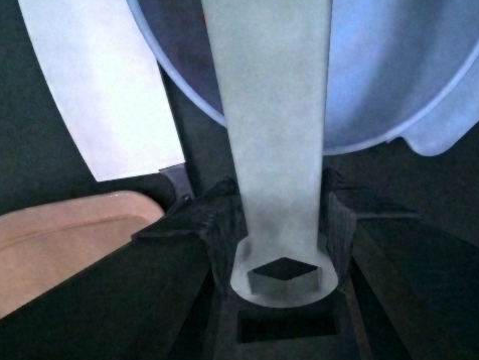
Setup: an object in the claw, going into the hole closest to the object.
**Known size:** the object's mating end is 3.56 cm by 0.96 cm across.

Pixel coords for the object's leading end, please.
[287, 297]

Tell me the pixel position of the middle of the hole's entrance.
[288, 321]

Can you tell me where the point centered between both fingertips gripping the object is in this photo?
[279, 185]

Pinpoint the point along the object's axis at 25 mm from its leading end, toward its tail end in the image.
[284, 259]

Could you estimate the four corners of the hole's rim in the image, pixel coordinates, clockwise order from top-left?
[237, 310], [335, 301], [342, 333], [236, 343]

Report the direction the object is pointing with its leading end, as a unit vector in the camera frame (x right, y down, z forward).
[0.03, 0.70, 0.71]

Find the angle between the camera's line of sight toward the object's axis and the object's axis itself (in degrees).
29

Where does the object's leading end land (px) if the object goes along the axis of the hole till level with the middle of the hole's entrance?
[287, 301]

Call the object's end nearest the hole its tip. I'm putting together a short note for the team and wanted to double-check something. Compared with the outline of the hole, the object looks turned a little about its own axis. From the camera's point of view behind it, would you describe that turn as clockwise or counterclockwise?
Clockwise

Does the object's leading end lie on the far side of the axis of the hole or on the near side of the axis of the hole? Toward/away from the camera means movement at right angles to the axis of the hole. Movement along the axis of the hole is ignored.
Far side

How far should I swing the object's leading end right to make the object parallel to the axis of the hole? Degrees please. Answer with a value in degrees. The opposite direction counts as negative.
0
